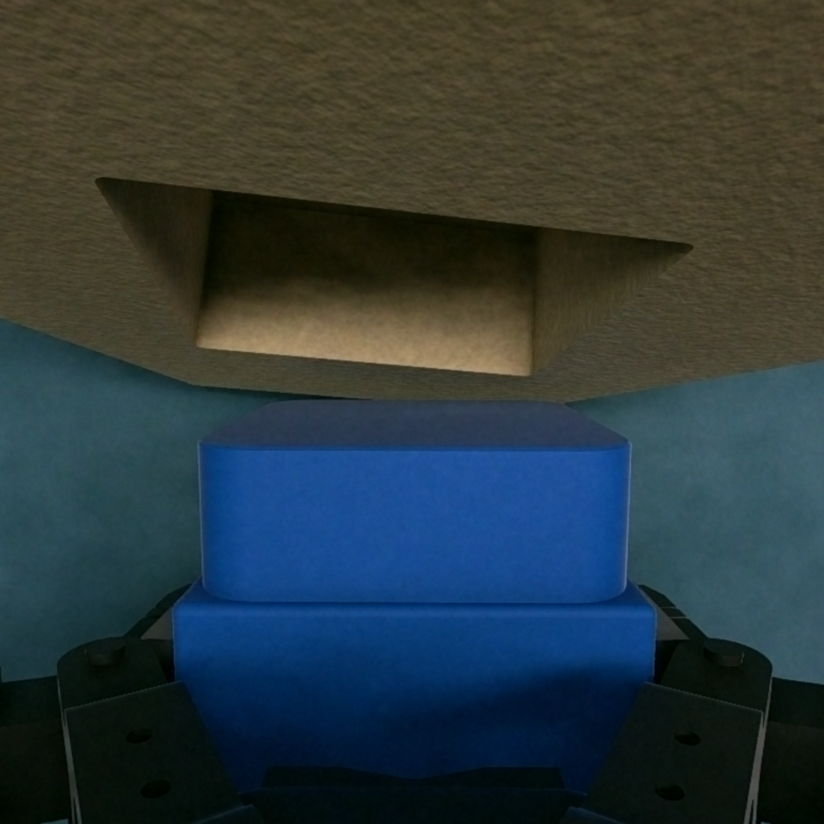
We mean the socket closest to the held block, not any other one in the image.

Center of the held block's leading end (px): [415, 417]
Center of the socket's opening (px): [382, 309]
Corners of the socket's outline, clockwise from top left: [90, 175], [699, 244], [530, 376], [196, 347]
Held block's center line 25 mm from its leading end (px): [414, 562]
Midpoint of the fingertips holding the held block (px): [415, 606]
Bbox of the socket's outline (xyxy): [90, 175, 699, 376]
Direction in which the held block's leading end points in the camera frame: [0.00, -0.99, -0.12]
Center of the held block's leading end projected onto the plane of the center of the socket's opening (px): [419, 338]
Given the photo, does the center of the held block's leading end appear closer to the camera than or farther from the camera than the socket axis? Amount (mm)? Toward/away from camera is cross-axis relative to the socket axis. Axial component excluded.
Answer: 14.1 mm farther
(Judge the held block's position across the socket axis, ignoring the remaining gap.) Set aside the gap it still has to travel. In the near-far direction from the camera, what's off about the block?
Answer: It's too far from the camera.
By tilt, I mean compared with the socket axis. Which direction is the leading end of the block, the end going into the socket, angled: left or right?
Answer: left
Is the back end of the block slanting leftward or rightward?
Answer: It slants rightward.
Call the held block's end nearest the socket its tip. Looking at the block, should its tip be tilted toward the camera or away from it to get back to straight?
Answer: away
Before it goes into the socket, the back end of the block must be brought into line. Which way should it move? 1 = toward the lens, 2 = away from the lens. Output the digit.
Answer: 1
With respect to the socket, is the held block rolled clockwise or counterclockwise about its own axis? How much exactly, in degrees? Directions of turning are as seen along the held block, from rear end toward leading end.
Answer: 7.7 deg counterclockwise
